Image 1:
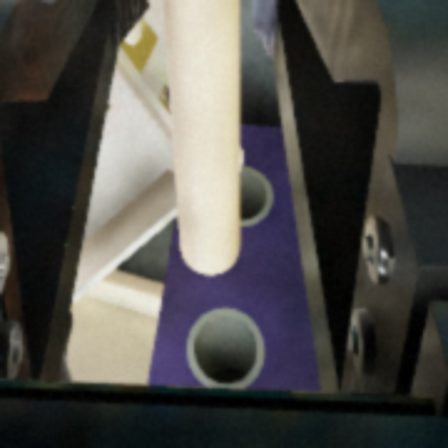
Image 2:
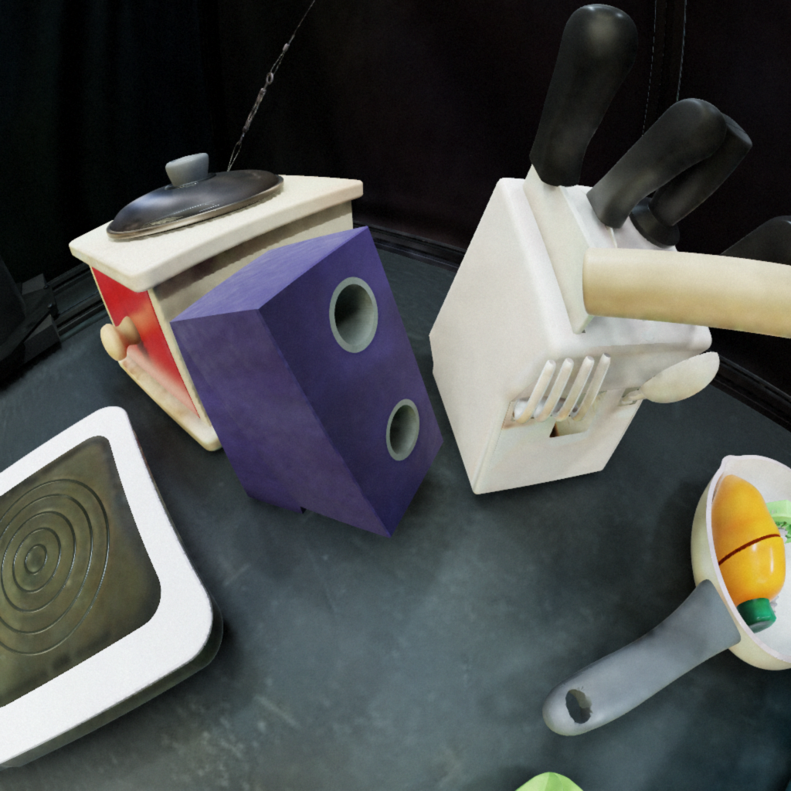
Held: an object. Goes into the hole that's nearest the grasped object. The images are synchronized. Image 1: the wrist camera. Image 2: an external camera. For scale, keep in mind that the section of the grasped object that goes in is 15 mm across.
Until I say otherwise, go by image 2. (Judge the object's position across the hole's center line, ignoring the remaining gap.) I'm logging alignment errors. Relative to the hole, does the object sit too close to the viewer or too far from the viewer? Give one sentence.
It sits too close to the viewer.
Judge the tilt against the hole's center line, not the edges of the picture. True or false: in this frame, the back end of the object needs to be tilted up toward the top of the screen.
True
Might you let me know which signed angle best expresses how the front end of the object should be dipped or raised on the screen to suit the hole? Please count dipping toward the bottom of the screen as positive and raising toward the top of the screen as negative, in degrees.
+2°
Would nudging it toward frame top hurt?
Yes
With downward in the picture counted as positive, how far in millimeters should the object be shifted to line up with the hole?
+6.6 mm
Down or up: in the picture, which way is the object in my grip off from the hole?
up
